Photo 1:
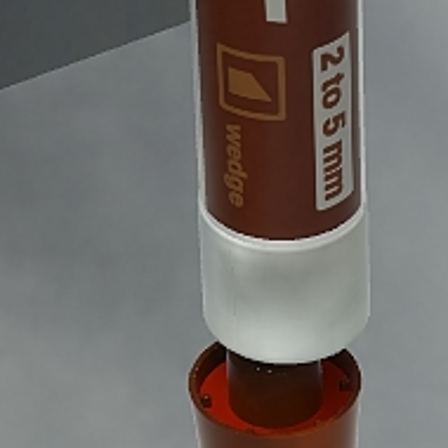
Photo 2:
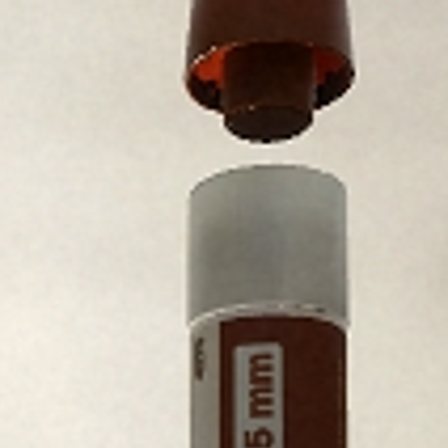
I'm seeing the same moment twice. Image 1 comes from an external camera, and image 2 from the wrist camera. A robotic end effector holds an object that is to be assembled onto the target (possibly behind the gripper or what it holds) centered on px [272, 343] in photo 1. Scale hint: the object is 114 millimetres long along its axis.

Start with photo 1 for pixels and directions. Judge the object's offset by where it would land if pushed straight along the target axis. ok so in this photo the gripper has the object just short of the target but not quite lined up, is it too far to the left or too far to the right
too far to the right

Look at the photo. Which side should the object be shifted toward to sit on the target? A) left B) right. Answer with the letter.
A

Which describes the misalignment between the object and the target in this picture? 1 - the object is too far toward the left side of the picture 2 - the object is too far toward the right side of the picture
2

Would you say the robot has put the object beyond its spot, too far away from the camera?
No

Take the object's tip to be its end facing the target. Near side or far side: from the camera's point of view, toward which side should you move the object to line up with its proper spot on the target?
Far side

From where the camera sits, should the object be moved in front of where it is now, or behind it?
behind
